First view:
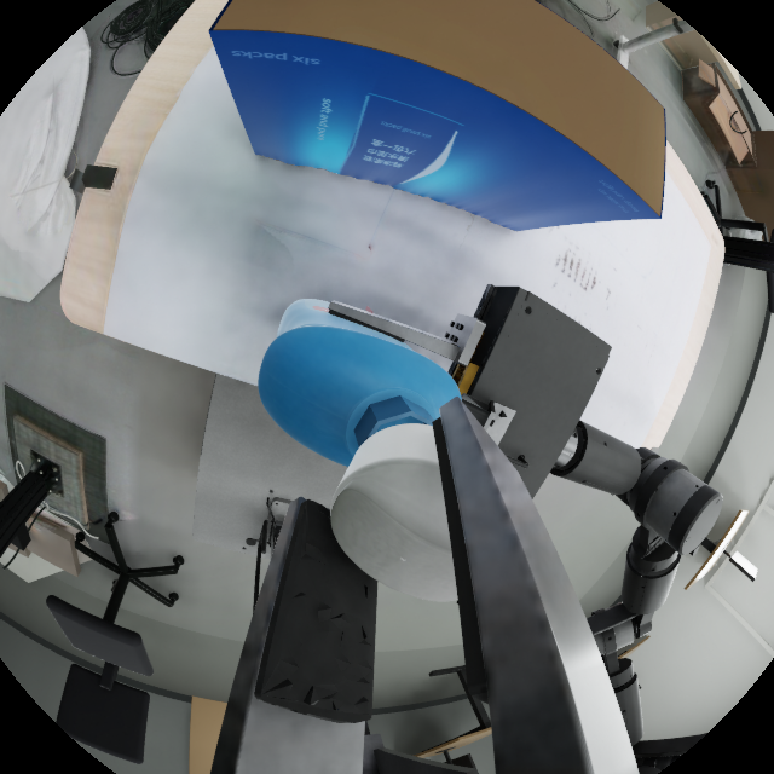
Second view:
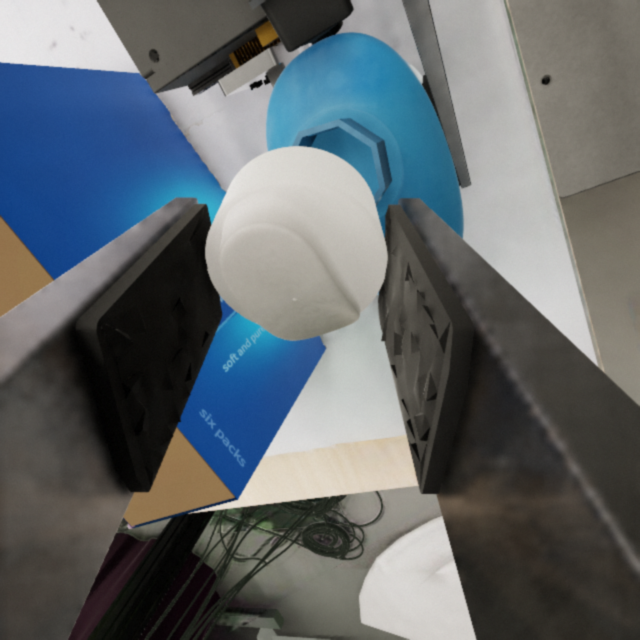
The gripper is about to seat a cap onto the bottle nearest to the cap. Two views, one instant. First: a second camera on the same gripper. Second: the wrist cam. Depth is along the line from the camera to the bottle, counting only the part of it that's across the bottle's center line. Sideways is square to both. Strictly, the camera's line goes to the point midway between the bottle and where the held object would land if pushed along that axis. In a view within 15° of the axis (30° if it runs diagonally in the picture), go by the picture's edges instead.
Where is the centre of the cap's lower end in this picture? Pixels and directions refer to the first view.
(414, 482)
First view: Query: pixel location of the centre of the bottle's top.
(402, 450)
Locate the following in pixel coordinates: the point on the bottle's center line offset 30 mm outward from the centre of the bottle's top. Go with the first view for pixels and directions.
(437, 515)
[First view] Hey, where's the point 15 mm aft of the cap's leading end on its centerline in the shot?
(408, 525)
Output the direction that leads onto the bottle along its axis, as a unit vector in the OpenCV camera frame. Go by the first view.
[-0.23, -0.34, 0.91]
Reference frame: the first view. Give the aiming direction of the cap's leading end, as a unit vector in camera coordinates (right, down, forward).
[0.15, -0.32, 0.93]
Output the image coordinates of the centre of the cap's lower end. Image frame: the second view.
(300, 224)
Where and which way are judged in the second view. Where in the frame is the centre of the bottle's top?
(331, 179)
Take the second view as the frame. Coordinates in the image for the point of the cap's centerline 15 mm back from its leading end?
(296, 266)
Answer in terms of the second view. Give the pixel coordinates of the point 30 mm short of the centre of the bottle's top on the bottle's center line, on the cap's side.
(289, 202)
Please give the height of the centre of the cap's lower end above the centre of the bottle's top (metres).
0.022
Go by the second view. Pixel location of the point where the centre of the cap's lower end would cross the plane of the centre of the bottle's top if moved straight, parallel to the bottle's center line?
(328, 203)
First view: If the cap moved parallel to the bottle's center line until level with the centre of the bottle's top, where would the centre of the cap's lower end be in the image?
(392, 438)
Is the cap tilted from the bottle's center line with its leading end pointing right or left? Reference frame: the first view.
right
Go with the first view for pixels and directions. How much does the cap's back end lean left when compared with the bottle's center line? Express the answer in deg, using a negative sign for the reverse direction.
19
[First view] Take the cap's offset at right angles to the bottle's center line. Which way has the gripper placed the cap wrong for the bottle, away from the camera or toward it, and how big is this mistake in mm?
Toward the camera, 6 mm.
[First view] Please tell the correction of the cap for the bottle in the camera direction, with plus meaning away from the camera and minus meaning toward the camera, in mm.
+6 mm
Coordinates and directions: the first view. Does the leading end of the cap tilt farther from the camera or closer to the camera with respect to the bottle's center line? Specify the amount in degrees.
10 degrees farther
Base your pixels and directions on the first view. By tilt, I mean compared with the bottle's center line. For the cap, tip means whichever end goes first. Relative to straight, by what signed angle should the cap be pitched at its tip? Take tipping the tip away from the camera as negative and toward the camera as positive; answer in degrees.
+10°
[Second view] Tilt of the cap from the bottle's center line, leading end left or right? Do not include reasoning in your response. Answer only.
left
